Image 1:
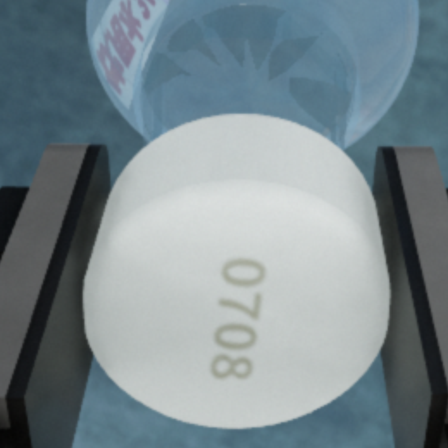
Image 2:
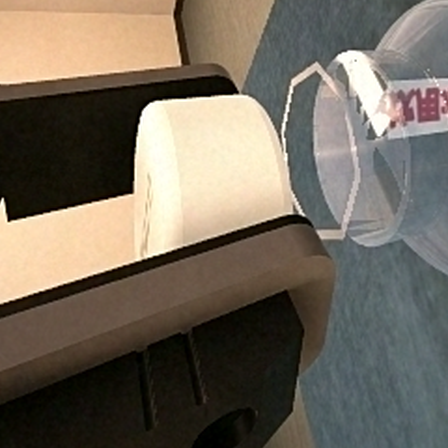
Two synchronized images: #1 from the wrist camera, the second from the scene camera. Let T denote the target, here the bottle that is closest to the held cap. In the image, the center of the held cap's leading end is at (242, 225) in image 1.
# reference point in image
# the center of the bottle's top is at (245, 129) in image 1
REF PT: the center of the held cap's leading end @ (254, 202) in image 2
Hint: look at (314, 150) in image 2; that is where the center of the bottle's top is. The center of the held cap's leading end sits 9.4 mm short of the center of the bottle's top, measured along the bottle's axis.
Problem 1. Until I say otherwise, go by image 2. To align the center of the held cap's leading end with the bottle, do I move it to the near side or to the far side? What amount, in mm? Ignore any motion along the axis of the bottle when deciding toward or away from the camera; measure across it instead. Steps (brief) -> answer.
Image 2: leading end at (254, 202), bottle at (314, 150)
Image 1: leading end at (242, 225), bottle at (245, 129)
Let g be the gap along the axis, d the offset away from image 2's camera, and s the offset downward in image 2
s ≈ 6.7 mm
In image 2 it looks 10.8 mm out along the axis: 0.91 g + 0.42 d - 0.02 s = 10.8
In image 1 it looks 0.7 mm across the axis (right is positive): -0.7 d + 0.71 s = 0.7
Solving: g = 9.3 mm, d = 5.8 mm
So: 5.8 mm to the near side

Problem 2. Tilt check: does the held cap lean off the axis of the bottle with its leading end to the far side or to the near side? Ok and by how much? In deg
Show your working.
If it were straight, the held cap would be seen about 72° from end-on
It's seen about 72° from end-on
Its tail end leans 72 - 72 = 0°
So: 0 degrees

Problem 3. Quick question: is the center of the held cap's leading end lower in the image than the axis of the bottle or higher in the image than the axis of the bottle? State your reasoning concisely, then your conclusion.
Leading end at (254, 202), bottle at (314, 150)
Gap along the axis ≈ 9.4 mm
Pushed straight on, it lands at (305, 192)
Its miss has a component of 39.8 px toward the bottom of the picture
Scale that way ≈ 5.97 px/mm
Offset = 39.8 / 5.97 = 6.7 mm
So: Lower
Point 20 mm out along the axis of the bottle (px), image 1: (237, 222)
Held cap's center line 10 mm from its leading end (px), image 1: (239, 279)
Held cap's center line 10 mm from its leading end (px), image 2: (191, 215)
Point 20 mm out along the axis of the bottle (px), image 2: (193, 167)
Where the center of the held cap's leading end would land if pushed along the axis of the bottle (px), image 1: (245, 182)
